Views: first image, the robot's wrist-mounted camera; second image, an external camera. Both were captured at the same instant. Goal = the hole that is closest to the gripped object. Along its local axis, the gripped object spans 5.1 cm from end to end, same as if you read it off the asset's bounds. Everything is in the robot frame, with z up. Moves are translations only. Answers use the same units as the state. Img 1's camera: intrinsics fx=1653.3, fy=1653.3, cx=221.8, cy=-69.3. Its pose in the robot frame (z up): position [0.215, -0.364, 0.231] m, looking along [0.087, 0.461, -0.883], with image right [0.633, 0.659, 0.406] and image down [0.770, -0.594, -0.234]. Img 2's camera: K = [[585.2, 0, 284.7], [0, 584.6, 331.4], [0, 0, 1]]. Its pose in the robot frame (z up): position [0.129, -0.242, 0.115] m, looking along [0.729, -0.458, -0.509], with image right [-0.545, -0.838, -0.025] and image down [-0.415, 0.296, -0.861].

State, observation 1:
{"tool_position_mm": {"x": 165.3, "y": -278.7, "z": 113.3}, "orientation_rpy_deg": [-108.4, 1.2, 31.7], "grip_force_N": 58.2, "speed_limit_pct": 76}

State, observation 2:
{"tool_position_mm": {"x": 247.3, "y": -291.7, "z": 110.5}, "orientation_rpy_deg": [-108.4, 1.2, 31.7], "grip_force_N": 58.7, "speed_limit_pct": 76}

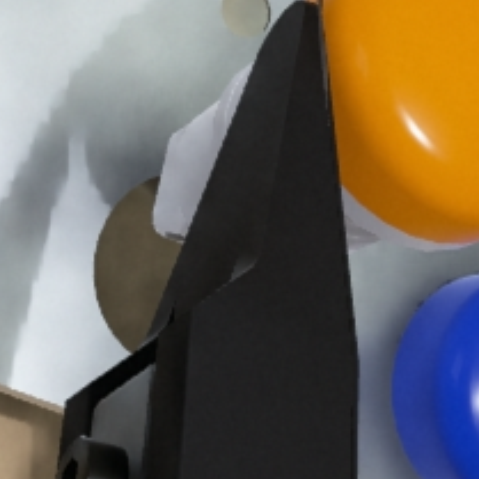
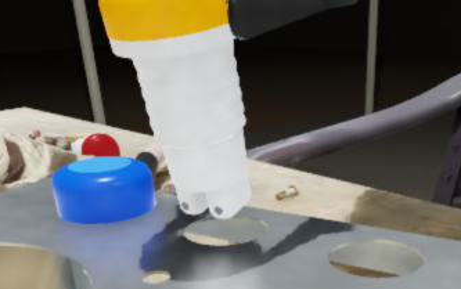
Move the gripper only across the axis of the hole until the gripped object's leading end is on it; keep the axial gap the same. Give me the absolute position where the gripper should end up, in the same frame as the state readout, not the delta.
{"x": 252.2, "y": -295.9, "z": 110.5}

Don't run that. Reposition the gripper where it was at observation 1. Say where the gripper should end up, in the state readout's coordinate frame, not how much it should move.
{"x": 165.3, "y": -278.7, "z": 113.3}

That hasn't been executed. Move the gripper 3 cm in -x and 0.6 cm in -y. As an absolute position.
{"x": 217.3, "y": -297.7, "z": 110.5}
